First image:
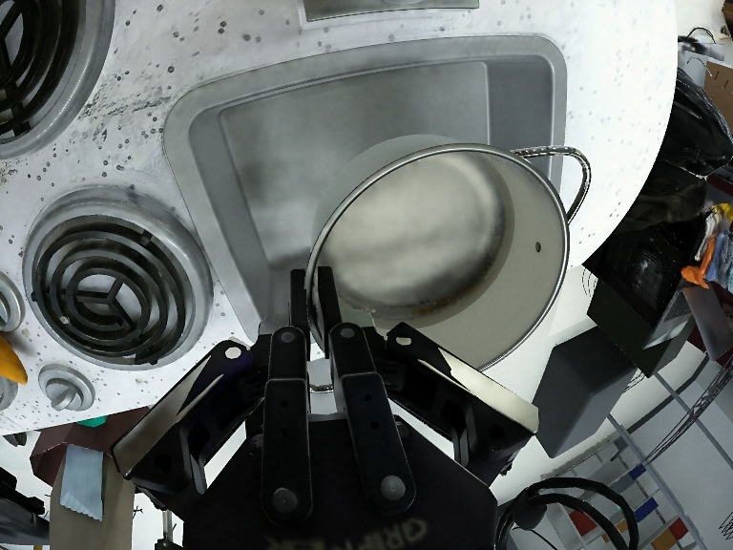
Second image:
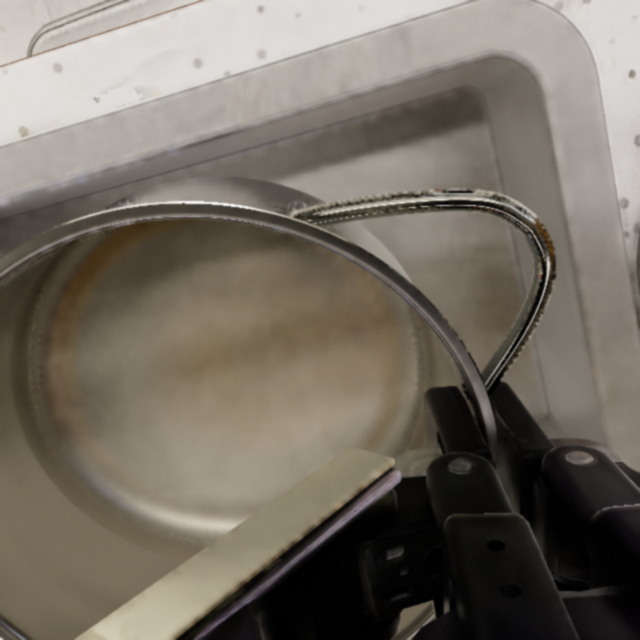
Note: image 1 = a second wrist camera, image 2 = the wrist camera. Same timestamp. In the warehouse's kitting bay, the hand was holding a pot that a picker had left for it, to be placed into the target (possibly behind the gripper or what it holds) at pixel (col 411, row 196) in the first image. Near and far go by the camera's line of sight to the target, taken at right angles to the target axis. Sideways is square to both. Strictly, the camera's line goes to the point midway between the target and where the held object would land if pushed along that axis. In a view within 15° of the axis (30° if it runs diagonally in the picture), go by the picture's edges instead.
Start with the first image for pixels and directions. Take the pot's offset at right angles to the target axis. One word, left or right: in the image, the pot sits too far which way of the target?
left
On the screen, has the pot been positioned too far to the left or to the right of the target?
It has been positioned too far to the left.
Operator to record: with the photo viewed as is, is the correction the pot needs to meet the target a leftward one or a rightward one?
Rightward
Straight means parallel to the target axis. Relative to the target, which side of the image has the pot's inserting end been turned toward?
Right
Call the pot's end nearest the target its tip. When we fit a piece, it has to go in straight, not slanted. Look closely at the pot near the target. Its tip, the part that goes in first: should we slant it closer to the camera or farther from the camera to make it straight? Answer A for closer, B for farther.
A
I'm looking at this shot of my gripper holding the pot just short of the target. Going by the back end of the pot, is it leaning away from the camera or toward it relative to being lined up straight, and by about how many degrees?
Toward the camera, 7°
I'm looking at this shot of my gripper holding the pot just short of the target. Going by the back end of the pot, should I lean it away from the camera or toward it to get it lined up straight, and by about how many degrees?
Away from the camera, 7°
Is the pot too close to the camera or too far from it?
Too far
